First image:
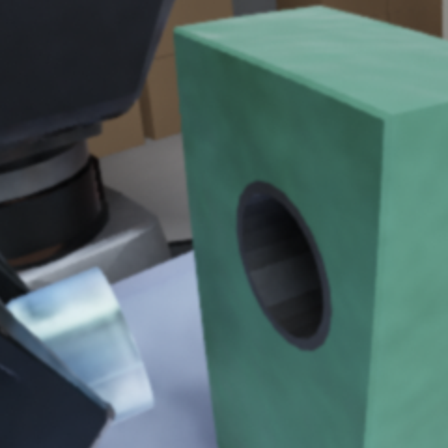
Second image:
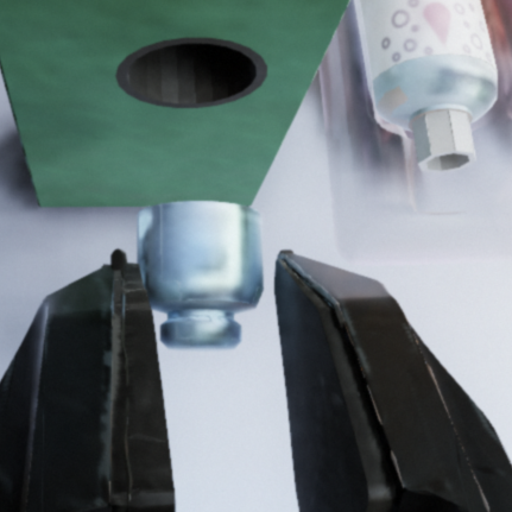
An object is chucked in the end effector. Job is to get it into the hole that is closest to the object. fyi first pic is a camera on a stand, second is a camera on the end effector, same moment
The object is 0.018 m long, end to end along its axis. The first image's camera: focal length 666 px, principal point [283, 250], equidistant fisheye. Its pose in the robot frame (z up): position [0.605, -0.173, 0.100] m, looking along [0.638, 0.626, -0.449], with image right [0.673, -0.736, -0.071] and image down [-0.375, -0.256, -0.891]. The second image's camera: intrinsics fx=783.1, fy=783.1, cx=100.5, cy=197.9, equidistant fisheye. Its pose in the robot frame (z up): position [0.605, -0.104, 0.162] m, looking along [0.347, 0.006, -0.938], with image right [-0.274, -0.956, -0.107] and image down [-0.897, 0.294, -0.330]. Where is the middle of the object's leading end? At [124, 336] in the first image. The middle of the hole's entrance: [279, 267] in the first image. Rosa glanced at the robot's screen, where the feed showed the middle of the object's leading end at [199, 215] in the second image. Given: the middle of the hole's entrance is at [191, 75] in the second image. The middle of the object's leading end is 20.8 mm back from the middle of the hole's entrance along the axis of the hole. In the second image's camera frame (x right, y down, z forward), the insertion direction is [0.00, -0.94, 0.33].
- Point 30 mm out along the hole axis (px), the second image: [201, 277]
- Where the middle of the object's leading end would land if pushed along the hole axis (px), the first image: [280, 280]
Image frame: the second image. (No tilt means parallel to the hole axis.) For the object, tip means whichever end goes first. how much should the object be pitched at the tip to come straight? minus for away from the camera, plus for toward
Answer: -4°
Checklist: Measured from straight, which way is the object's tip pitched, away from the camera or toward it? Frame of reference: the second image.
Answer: The tip is pitched 4° toward the camera.
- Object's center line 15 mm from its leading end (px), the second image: [200, 323]
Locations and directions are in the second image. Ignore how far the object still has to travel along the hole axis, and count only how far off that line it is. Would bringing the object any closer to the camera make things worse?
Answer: No
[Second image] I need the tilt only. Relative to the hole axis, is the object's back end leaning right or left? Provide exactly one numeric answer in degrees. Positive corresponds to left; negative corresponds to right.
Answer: +1
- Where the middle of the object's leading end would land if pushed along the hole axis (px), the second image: [192, 81]
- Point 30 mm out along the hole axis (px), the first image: [44, 349]
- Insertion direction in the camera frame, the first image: [0.85, -0.29, 0.44]
